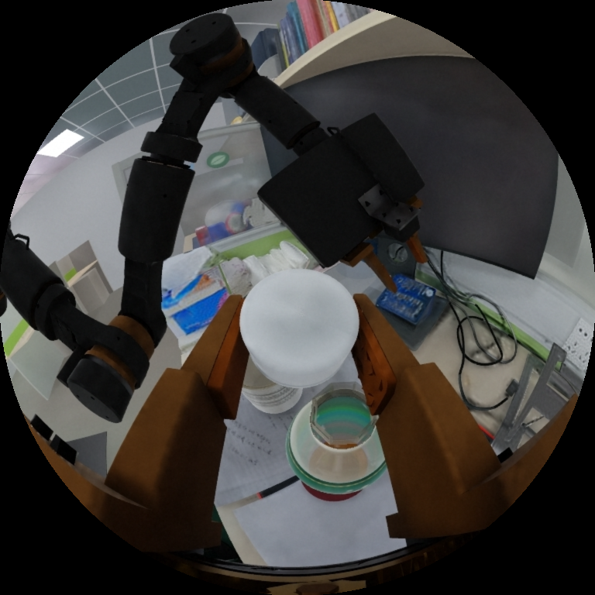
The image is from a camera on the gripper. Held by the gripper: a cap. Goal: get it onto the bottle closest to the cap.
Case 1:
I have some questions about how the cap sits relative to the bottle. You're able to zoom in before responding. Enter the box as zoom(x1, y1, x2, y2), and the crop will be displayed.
zoom(180, 210, 430, 460)
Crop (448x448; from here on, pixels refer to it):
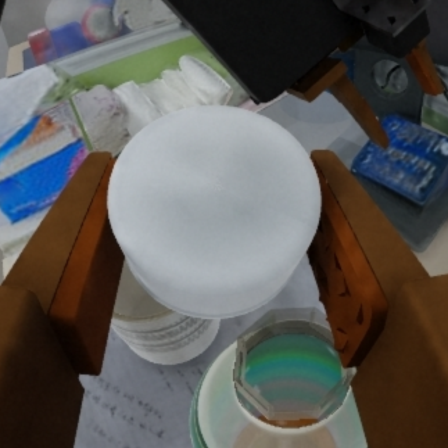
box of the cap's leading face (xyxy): [124, 155, 301, 319]
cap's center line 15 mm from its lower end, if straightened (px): [197, 159]
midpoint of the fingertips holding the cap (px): [211, 185]

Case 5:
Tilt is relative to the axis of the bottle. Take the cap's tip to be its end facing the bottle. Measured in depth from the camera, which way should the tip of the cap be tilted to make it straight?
Toward the camera

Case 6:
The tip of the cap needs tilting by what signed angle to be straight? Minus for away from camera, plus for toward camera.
+21°
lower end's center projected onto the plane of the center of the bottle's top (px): [230, 308]
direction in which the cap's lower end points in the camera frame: [-0.01, 0.56, 0.83]

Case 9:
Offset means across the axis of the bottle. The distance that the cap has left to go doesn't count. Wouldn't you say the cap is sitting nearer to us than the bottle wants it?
No
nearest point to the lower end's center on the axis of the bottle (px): [298, 287]

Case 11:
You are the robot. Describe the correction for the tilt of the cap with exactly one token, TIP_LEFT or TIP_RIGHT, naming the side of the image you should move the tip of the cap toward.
TIP_RIGHT

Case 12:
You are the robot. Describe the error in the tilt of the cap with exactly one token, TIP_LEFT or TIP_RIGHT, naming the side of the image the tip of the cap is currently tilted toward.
TIP_LEFT
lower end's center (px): [213, 230]
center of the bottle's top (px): [294, 356]
